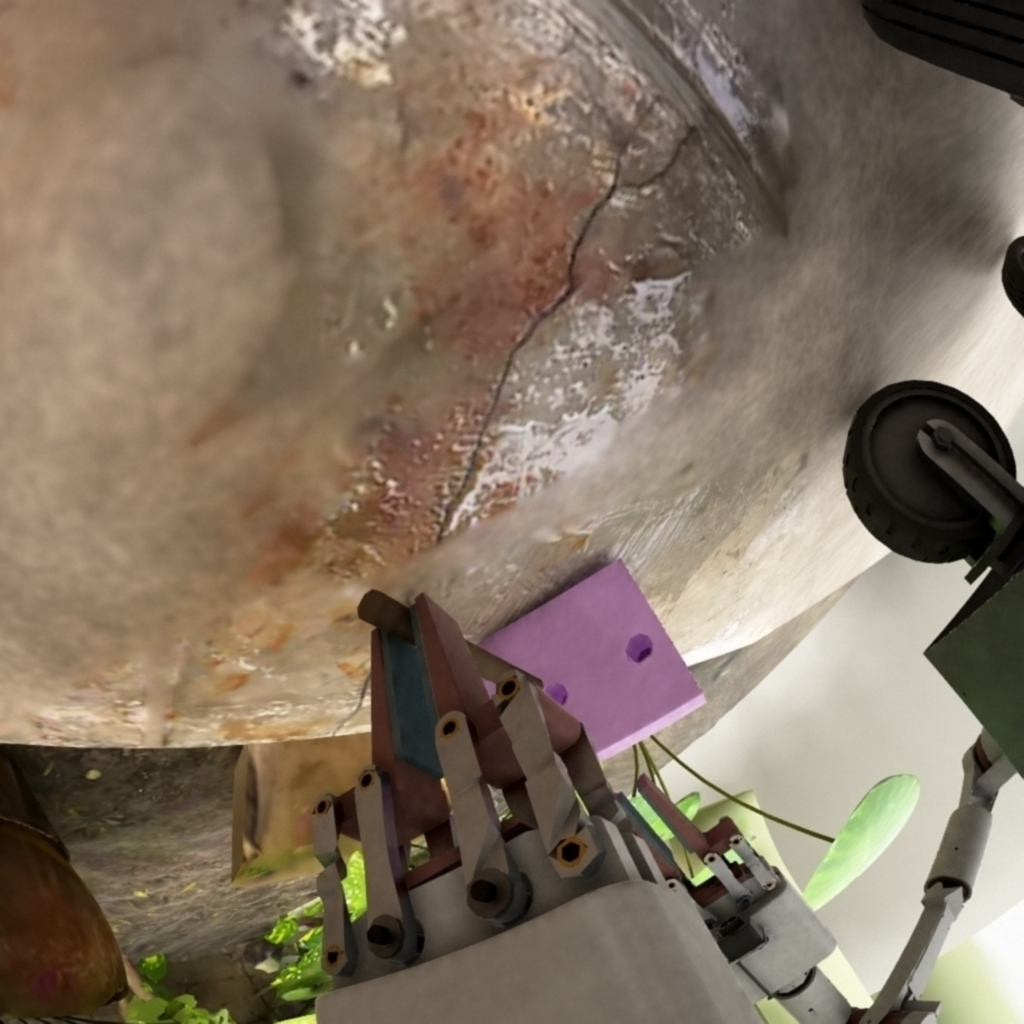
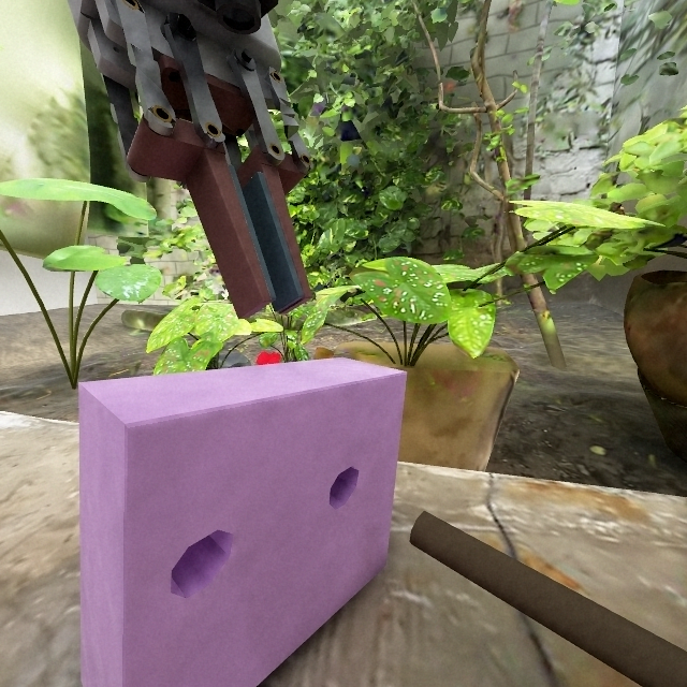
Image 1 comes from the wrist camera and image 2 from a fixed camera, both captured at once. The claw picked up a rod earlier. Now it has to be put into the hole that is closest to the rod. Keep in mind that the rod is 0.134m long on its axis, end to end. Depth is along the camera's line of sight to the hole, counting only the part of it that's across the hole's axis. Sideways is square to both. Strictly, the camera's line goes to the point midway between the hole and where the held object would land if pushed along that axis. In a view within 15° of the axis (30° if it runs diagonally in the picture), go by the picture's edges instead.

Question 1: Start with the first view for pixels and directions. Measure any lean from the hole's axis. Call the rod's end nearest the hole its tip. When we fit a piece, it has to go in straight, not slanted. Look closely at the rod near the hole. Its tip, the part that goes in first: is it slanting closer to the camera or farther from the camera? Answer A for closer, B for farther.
A
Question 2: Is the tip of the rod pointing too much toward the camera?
Yes
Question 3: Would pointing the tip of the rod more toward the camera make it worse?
Yes
